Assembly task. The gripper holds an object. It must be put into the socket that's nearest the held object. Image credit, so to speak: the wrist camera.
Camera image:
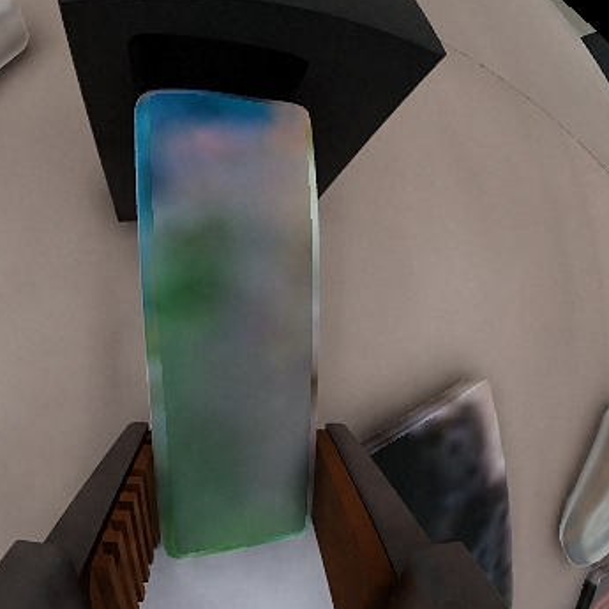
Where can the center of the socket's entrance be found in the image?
(215, 82)

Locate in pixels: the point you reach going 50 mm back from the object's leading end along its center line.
(231, 372)

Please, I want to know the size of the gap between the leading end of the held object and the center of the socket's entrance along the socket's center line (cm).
0.6 cm

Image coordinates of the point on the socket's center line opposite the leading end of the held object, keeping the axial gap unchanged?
(216, 102)

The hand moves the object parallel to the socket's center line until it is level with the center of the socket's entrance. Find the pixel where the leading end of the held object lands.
(219, 98)

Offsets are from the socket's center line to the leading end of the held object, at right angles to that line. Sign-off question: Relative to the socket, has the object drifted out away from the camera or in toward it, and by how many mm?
Out away from the camera, 5 mm

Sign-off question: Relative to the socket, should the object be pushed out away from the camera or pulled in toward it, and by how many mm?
In toward the camera, 5 mm

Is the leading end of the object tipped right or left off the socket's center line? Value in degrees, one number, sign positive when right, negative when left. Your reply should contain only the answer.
-1

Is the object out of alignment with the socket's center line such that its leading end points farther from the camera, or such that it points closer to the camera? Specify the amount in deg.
Closer, 9°

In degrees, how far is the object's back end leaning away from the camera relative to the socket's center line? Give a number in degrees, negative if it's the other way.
9

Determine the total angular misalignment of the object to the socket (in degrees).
9°
